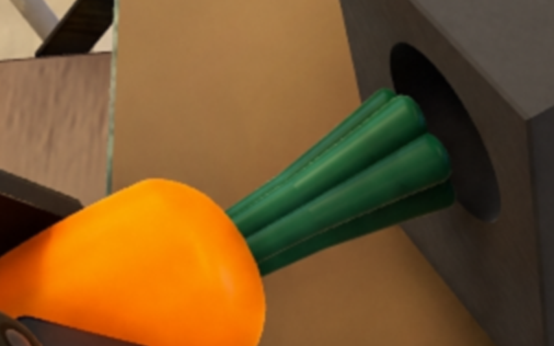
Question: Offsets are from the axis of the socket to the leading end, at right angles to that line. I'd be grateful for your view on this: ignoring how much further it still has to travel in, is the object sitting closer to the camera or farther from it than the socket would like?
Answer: farther
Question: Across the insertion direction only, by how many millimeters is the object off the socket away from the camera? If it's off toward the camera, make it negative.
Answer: +2.0 mm
